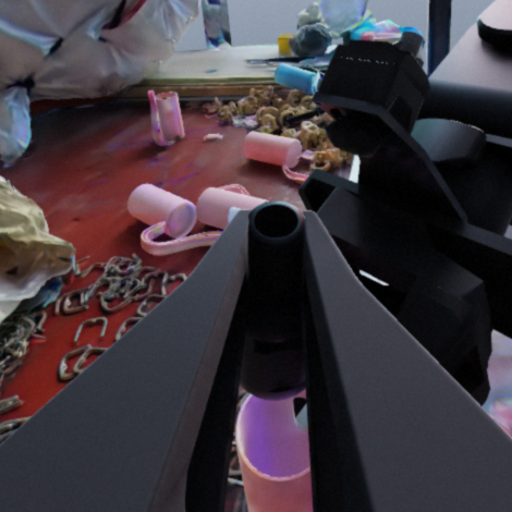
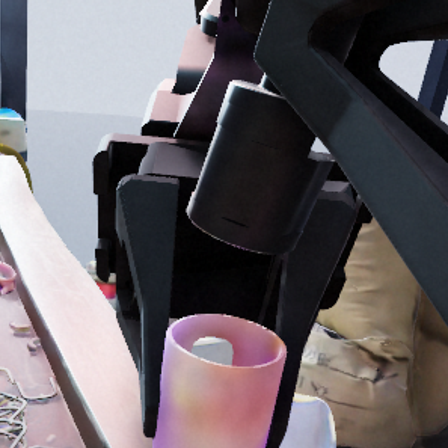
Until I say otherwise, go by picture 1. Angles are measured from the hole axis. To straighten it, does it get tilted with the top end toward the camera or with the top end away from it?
Top away
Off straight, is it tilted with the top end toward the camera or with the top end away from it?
Top toward
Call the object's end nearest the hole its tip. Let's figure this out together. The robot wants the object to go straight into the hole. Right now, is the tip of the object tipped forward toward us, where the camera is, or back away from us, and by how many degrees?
Back away from us, 11 degrees.
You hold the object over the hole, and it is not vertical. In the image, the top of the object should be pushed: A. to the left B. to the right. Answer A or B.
A
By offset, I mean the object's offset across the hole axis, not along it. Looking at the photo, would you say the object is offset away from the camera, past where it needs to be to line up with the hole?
Yes
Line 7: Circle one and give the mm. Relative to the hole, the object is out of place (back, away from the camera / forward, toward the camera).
Back, away from the camera, 1.7 mm
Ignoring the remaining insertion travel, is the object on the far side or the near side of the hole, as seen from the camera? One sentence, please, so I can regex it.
It is on the far side.
